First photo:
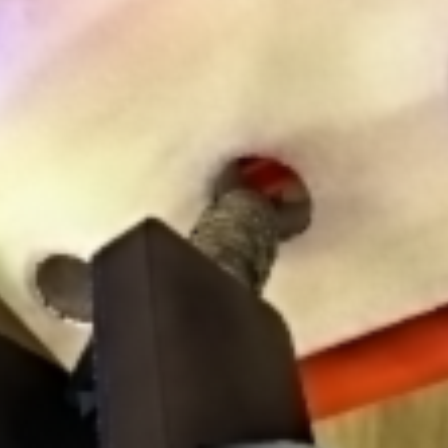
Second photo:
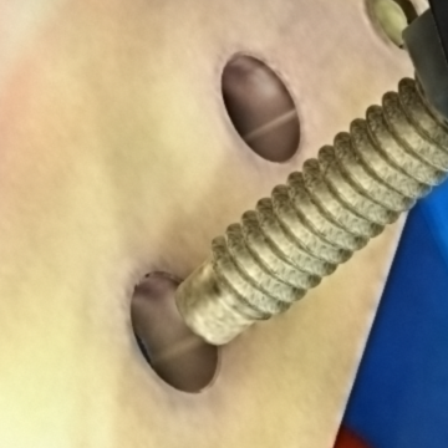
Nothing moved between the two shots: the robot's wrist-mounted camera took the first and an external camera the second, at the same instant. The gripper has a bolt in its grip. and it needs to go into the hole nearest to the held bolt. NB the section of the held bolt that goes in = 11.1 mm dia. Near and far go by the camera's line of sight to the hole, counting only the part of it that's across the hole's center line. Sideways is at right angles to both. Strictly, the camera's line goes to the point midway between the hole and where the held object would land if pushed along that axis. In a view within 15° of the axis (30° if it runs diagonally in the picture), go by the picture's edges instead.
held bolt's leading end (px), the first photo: (248, 215)
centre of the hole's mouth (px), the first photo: (261, 200)
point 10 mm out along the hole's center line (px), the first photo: (239, 241)
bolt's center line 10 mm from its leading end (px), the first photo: (234, 244)
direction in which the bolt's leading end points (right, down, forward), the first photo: [0.21, -0.49, 0.85]
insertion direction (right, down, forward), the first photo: [0.33, -0.65, 0.68]
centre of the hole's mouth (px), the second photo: (176, 332)
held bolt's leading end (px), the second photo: (199, 317)
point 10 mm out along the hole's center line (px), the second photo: (239, 300)
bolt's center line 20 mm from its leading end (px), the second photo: (323, 213)
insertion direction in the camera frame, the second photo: [-0.72, 0.32, 0.62]
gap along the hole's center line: 0.42 cm
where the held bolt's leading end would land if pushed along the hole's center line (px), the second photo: (172, 330)
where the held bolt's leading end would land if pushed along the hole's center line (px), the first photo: (257, 197)
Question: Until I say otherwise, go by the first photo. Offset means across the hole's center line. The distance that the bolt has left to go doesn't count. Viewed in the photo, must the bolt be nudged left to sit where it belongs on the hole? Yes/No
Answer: No
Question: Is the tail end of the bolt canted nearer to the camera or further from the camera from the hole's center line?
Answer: nearer
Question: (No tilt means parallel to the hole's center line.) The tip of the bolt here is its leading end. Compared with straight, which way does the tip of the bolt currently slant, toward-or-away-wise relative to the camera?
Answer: Away from the camera
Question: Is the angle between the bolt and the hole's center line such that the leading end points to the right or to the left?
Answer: left
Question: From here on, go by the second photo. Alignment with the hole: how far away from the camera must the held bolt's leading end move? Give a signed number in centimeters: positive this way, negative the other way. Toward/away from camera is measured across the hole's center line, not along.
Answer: 0.06
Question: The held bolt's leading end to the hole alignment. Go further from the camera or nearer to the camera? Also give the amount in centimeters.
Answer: 0.06 cm further
